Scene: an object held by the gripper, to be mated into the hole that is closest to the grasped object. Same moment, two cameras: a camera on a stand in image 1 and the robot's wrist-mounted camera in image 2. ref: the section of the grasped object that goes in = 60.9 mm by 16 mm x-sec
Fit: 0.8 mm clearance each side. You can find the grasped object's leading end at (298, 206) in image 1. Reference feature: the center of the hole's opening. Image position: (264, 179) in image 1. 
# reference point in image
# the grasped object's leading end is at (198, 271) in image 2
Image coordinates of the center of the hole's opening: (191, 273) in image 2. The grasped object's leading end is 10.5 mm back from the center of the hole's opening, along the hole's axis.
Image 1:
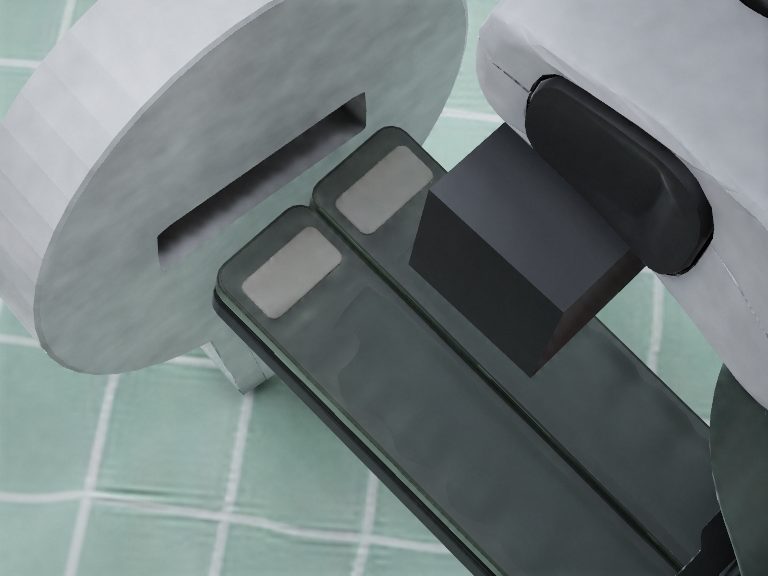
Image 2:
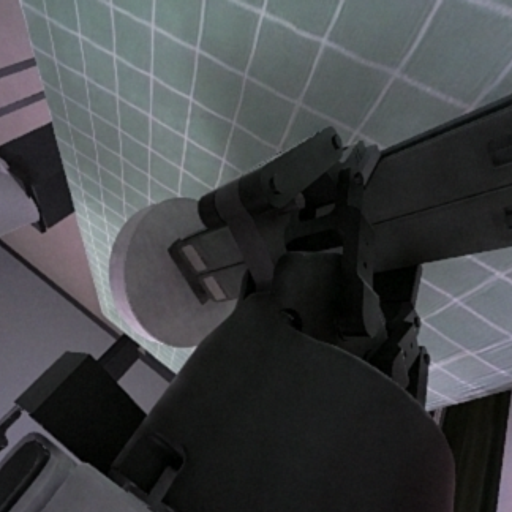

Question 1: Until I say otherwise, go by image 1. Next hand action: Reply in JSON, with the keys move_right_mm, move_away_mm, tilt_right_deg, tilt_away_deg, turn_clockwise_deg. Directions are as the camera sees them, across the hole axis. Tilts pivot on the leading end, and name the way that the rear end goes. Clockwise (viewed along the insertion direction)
{"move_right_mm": -1.4, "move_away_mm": -0.9, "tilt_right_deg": -2, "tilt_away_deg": -12, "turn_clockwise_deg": -1}

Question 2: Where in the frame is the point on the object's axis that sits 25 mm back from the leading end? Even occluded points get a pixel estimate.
(373, 281)

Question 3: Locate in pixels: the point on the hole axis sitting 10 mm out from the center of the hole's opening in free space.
(291, 208)

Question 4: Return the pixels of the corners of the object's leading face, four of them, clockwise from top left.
(211, 272), (388, 119), (378, 146), (206, 295)

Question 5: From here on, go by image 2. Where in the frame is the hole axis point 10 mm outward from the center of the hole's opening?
(199, 272)

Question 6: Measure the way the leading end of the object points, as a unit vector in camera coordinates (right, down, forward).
[-0.69, 0.18, 0.70]

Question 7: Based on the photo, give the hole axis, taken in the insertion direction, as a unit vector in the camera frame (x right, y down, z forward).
[-0.64, -0.01, 0.77]

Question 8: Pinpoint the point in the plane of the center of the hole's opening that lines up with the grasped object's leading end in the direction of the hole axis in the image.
(190, 271)

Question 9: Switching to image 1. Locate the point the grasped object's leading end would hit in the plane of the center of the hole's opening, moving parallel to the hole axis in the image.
(270, 176)

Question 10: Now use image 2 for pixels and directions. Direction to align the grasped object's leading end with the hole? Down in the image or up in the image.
down
